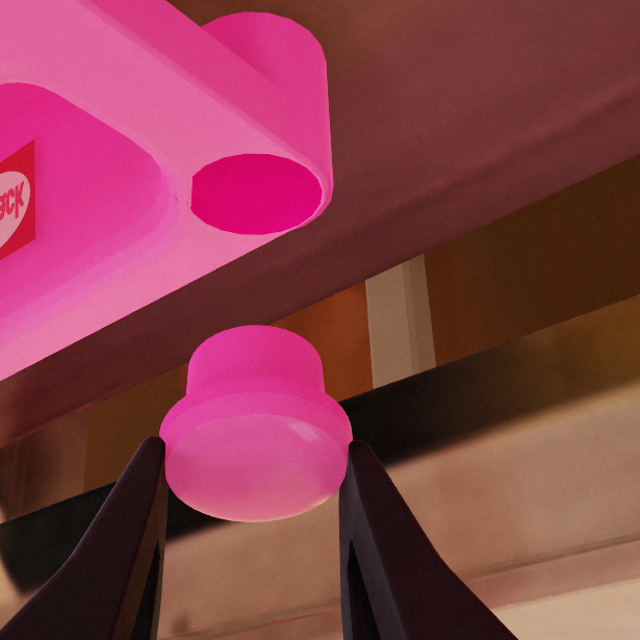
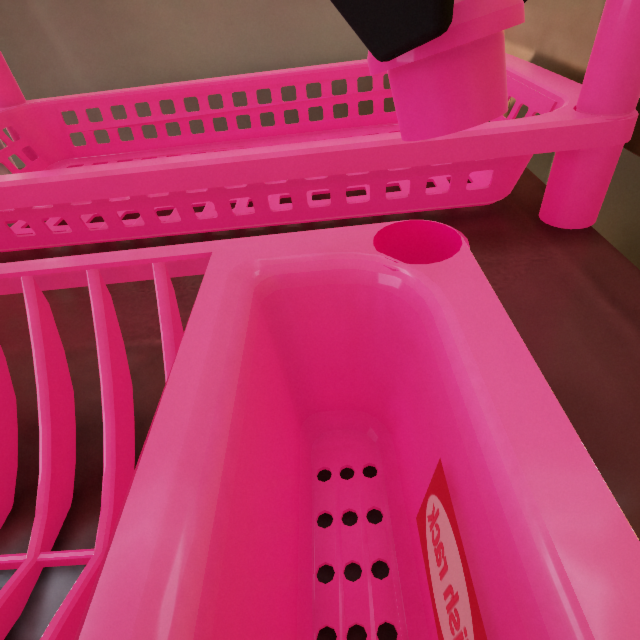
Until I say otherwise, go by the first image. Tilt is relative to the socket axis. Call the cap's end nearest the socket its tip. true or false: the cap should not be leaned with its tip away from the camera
true
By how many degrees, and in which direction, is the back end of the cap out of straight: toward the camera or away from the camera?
16°, toward the camera
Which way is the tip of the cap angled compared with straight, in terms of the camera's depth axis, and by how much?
Away from the camera, 16°
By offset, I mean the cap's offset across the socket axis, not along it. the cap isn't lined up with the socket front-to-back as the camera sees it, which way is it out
back, away from the camera
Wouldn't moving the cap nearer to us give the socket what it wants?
Yes
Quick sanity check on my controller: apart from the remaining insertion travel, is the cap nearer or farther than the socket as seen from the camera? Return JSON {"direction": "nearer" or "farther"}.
{"direction": "farther"}
